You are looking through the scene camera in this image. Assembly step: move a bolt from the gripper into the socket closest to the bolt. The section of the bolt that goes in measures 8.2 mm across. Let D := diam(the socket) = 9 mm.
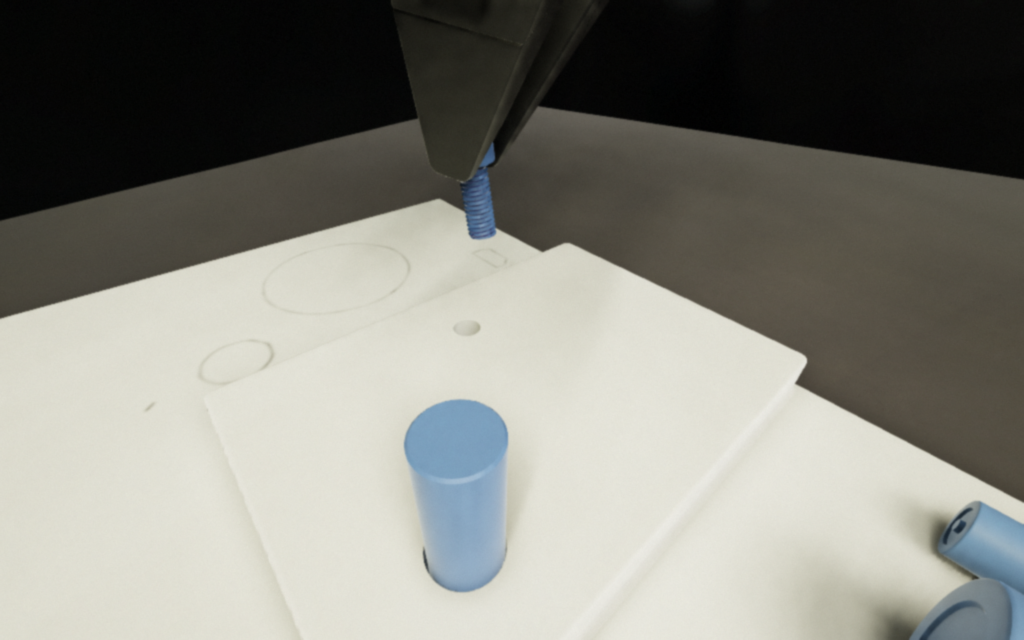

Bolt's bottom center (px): (482, 234)
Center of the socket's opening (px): (466, 327)
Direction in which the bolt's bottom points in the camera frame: [0.11, 0.83, 0.55]
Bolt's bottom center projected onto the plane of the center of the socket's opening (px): (484, 326)
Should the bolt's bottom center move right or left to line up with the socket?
Left
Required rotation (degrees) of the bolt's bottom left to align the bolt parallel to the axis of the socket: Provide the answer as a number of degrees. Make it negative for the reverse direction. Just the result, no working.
+7
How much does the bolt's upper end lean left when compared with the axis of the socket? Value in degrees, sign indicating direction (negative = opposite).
+7
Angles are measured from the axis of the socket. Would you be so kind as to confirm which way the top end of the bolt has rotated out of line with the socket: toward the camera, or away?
Away
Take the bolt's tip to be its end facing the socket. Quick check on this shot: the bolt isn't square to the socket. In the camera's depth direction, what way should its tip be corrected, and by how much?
Away from the camera, 4°
